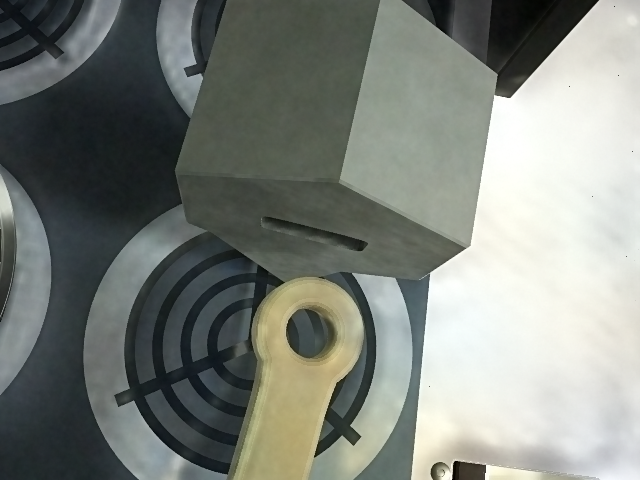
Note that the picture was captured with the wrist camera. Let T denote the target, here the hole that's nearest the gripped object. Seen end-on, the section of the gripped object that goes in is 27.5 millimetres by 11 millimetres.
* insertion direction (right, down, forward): [0.21, -0.94, 0.28]
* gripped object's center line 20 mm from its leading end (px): (300, 356)
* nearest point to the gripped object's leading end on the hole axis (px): (303, 276)
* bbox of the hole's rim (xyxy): [259, 214, 370, 252]
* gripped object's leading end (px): (323, 281)
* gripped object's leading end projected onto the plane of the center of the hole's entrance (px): (332, 238)
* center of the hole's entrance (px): (313, 234)
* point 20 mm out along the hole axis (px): (296, 307)
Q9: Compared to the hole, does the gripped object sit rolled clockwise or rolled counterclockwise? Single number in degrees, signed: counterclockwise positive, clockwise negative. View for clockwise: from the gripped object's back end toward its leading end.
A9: -9
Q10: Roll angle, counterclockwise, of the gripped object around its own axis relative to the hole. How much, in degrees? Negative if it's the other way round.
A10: -9
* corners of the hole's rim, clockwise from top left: (262, 214), (370, 241), (360, 252), (259, 227)
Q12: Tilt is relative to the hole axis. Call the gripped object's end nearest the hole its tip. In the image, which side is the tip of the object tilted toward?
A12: Right
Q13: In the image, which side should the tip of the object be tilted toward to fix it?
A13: Left
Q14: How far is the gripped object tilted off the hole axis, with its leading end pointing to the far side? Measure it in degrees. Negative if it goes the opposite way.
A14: -1
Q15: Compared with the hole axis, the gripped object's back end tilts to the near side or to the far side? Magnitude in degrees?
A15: far side, 1°
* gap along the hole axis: 12 mm
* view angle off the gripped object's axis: 79°
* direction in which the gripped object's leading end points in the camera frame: [0.28, -0.93, 0.26]
